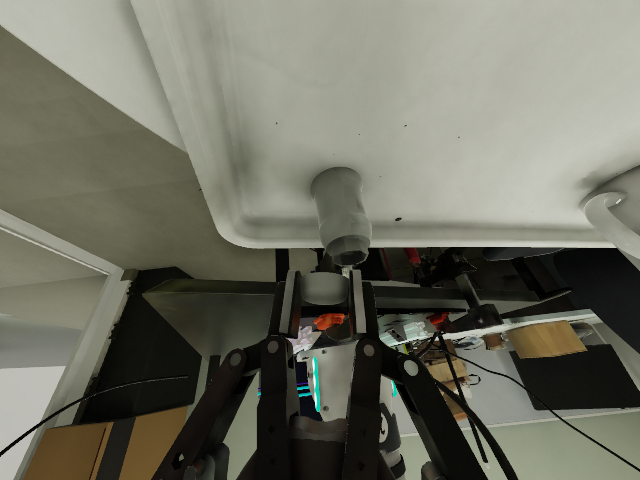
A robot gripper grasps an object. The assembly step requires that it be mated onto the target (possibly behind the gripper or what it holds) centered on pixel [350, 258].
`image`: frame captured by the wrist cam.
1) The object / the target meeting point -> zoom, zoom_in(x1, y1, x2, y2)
zoom_in(230, 200, 410, 380)
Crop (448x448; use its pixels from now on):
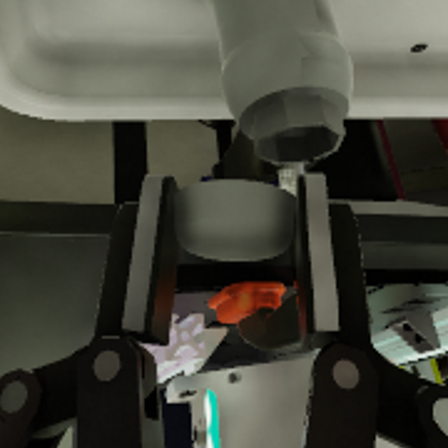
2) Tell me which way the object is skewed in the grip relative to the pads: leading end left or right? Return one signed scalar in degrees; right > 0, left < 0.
0
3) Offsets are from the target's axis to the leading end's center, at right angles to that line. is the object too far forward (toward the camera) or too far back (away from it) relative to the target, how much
too far forward, 3.0 mm
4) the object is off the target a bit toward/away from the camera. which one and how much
toward, 3.0 mm
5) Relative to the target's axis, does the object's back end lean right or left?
left
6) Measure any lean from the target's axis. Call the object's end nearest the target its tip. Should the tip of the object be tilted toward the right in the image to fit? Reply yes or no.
no
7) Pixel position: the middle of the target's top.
(299, 145)
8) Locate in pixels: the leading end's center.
(235, 201)
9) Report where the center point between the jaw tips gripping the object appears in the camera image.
(235, 183)
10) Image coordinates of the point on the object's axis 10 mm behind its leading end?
(234, 240)
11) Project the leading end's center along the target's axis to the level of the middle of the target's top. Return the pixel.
(229, 151)
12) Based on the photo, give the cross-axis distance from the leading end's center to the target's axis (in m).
0.0193 m
